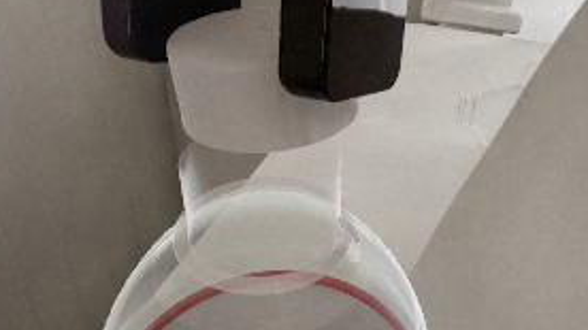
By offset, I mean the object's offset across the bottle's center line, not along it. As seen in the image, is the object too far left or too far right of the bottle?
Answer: Too far right

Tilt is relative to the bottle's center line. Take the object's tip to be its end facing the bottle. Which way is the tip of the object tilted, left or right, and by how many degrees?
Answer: Right, 6 degrees

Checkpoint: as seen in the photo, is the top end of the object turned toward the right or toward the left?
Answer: left

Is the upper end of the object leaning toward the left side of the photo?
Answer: Yes

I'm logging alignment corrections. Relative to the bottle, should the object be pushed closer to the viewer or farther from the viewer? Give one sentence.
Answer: It should be pushed closer to the viewer.
